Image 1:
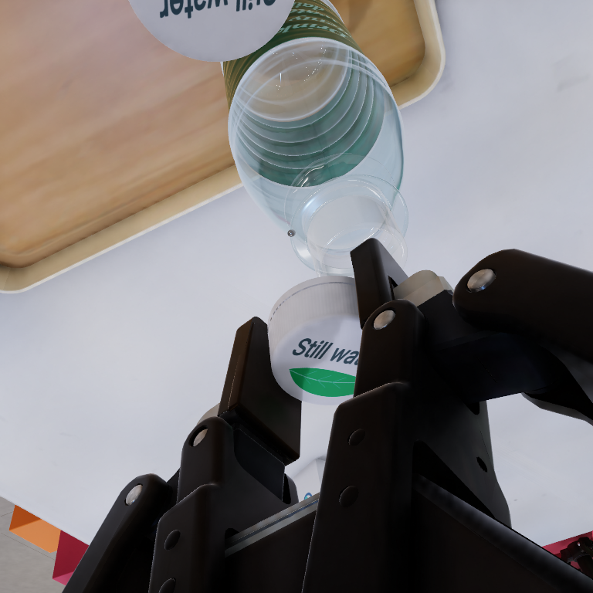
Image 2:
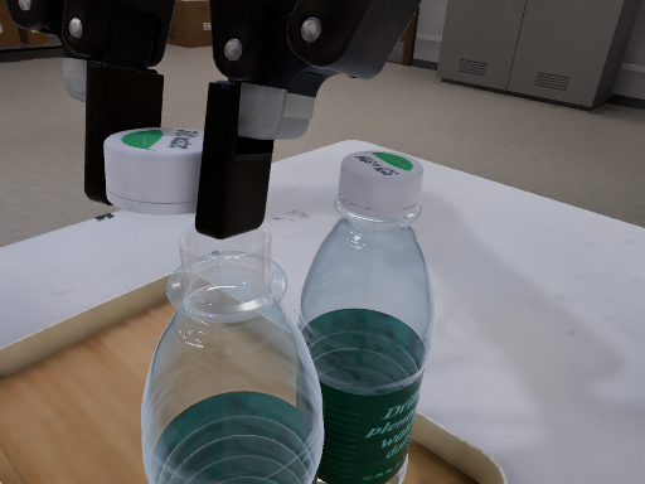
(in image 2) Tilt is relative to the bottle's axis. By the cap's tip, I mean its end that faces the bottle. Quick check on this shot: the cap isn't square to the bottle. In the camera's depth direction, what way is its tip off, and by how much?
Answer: Toward the camera, 5°
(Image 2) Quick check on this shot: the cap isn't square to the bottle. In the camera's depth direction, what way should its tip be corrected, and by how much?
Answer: Away from the camera, 5°
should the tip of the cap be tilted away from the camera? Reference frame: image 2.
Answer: yes
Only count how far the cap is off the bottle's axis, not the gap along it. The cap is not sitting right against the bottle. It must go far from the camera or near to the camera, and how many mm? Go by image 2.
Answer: Near to the camera, by 8.0 mm.
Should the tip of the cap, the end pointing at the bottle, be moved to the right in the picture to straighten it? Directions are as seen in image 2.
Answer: Yes
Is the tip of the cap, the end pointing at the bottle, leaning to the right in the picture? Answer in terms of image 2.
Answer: No
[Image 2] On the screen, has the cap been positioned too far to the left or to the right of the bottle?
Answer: It has been positioned too far to the left.
